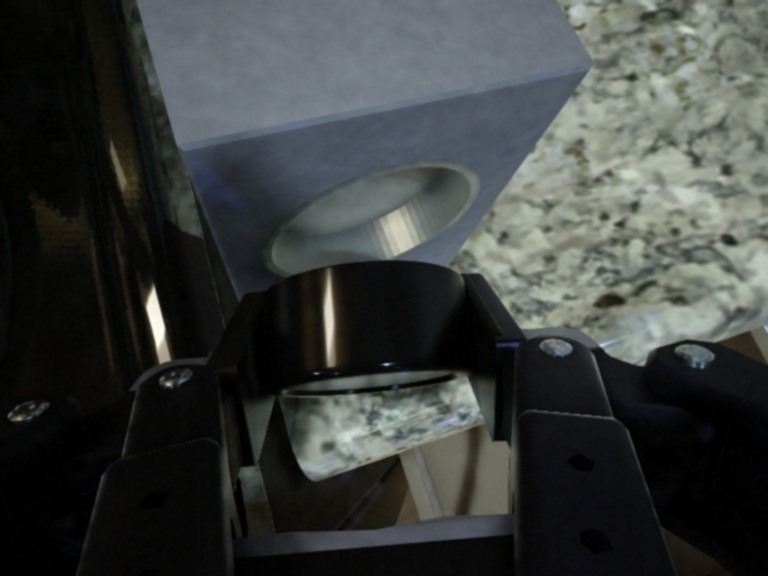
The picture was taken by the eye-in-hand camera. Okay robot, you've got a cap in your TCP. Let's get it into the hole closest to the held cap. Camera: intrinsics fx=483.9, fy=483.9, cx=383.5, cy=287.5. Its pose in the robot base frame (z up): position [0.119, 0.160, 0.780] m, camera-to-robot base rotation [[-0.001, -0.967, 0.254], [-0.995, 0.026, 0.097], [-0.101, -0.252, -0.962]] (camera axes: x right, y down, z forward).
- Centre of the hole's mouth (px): [373, 229]
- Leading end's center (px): [364, 293]
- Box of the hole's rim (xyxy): [272, 167, 470, 275]
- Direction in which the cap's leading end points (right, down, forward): [-0.10, -0.95, 0.28]
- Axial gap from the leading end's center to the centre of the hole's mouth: 14.4 mm
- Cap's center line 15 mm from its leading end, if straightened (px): [387, 353]
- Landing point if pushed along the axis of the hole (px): [344, 239]
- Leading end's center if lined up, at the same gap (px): [394, 282]
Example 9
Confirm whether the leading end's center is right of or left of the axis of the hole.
Left
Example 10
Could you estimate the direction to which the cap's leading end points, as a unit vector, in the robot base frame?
[0.99, 0.10, -0.02]
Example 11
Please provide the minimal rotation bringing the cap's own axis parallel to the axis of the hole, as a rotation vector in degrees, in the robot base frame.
[0, -1, 15]
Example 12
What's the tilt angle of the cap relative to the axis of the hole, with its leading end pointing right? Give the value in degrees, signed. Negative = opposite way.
14.6
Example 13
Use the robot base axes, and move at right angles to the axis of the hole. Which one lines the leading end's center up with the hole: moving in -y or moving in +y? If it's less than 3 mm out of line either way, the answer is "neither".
-y
